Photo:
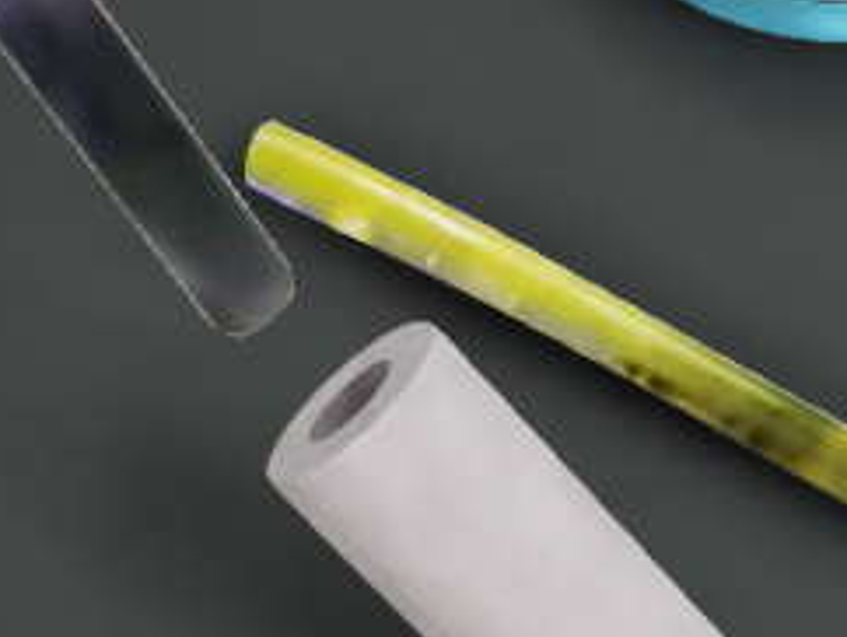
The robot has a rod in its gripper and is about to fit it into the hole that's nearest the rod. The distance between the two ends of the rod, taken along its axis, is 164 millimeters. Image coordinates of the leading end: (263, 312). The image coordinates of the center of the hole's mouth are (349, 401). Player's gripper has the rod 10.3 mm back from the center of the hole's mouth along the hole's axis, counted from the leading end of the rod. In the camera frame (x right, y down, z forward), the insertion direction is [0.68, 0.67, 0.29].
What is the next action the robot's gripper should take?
Swing the rod's rear end 7 degrees to the left and 8 degrees further from the camera, pivoting on its leading end. Move the rod 0.7 mm further from the camera. Then slide it straight in.
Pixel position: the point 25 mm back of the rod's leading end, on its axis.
(72, 55)
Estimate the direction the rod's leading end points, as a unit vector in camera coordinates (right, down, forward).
[0.56, 0.71, 0.43]
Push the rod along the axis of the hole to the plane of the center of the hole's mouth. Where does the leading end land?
(350, 403)
